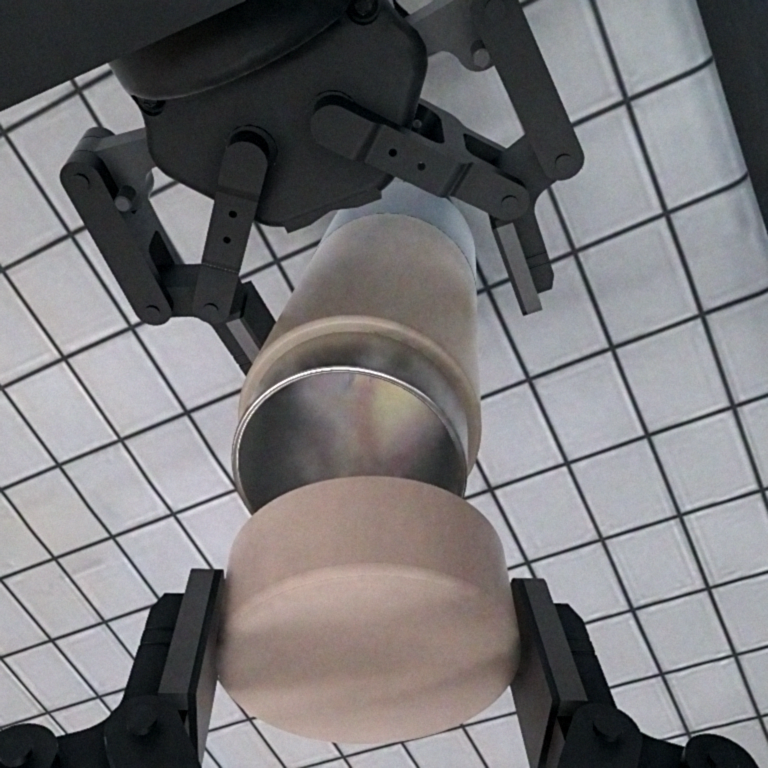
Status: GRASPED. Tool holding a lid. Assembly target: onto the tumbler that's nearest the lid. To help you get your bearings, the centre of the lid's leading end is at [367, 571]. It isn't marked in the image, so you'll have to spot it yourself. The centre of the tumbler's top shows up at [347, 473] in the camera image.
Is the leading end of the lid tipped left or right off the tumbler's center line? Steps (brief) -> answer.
Leading end at [367, 571]
20 mm back along its center line: [368, 647]
If it were straight, that would be at [356, 633]
The difference has a component of 14.7 px right
At about 4.74 px/mm, that's 14.7 / 4.74 = 3.1 mm
Its back end leans asin(3.1 / 20) = 9° that way, so its leading end points left
Answer: Left
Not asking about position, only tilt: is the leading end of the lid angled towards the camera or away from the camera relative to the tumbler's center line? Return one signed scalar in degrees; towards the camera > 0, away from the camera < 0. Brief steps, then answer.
If it were straight, the lid would be seen about 40° from end-on
It's seen about 52° from end-on
Its back end leans 52 - 40 = 12° away from the camera, so its leading end points towards the camera
Answer: +12
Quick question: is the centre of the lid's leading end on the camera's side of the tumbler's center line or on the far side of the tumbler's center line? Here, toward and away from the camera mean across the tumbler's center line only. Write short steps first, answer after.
Leading end at [367, 571], tumbler at [347, 473]
Gap along the axis ≈ 13.2 mm
Pushed straight on, it lands at [373, 535]
Its miss has a component of 56.2 px away from the camera
Scale that way ≈ 3.4 px/mm
Offset = 56.2 / 3.4 = 16.5 mm
Answer: Far side
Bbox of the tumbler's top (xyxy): [230, 366, 467, 567]
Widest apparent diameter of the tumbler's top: 239 px
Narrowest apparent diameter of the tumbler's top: 199 px
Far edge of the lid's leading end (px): [345, 648]
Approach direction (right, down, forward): [0.09, -0.45, 0.89]
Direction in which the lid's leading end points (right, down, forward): [-0.03, -0.63, 0.78]
